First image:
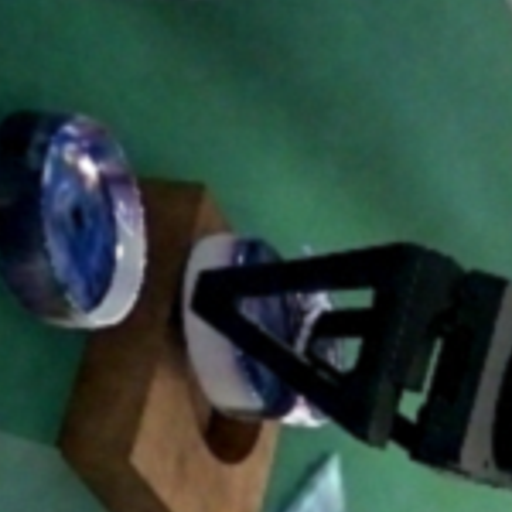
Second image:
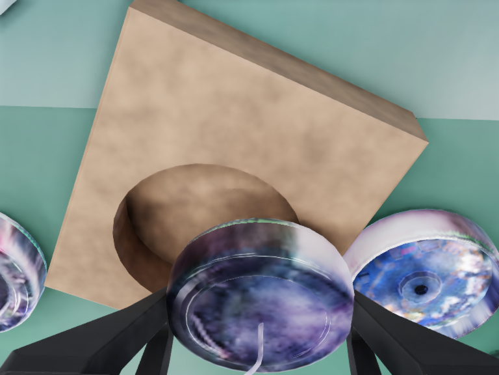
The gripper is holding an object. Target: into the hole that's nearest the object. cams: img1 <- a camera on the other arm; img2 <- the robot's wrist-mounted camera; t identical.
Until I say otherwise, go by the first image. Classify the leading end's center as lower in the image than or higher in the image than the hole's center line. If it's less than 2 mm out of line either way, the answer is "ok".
higher
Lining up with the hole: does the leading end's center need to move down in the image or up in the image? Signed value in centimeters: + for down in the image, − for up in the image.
1.6
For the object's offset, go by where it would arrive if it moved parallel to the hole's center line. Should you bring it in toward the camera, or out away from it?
Out away from it
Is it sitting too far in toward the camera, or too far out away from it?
Too far in toward the camera
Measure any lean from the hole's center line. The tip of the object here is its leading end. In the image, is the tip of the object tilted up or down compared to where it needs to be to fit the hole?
down
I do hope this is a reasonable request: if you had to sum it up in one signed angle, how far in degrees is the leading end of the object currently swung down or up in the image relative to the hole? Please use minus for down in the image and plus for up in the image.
-3°
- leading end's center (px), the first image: (222, 328)
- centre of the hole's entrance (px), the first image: (229, 373)
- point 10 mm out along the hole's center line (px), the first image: (257, 375)
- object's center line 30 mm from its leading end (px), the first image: (311, 330)
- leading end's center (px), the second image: (260, 282)
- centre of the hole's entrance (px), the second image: (207, 244)
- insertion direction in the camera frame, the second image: [0.03, -0.56, 0.83]
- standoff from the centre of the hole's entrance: 0.5 cm
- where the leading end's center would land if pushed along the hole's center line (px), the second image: (260, 272)
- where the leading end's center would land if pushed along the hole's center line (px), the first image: (207, 327)
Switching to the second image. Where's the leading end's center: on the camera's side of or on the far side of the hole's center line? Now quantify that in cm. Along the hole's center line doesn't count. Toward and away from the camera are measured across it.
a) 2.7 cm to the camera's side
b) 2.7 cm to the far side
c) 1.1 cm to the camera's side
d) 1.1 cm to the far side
d
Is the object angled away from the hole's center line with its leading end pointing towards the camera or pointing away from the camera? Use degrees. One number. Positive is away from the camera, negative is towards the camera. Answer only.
-3
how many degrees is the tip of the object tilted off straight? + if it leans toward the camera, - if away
+3°
